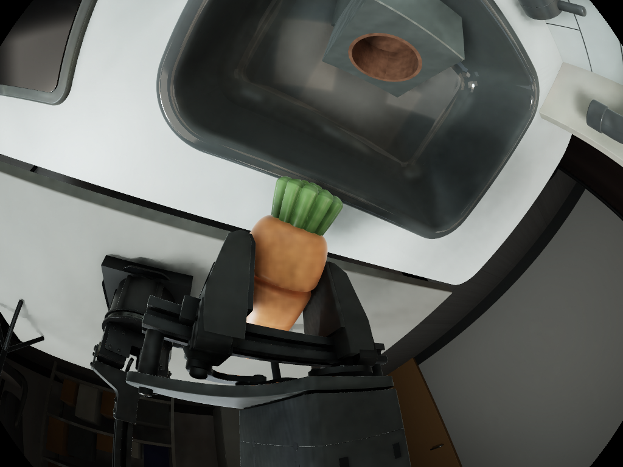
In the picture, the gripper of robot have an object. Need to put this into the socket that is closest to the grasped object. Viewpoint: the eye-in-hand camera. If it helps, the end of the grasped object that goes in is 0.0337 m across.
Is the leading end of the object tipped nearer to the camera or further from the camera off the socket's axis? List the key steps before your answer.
If it were straight, the object would be seen about 79° from end-on
It's seen about 83° from end-on
Its tail end leans 83 - 79 = 4° further from the camera, so its leading end points nearer to the camera
So: Nearer
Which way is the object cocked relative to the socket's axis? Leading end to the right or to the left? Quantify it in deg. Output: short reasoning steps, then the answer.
Leading end at (314, 183)
50 mm back along its center line: (272, 284)
If it were straight, that would be at (285, 291)
The difference has a component of 15.6 px to the left
At about 2.18 px/mm, that's 15.6 / 2.18 = 7.2 mm
Its tail end leans asin(7.2 / 50) = 8° that way, so its leading end points to the right
So: Right, 8 deg
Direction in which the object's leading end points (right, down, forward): [0.39, -0.92, -0.07]
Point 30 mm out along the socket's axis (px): (376, 101)
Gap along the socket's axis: 78.6 mm
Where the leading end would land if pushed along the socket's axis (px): (351, 51)
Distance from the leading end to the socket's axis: 18.7 mm
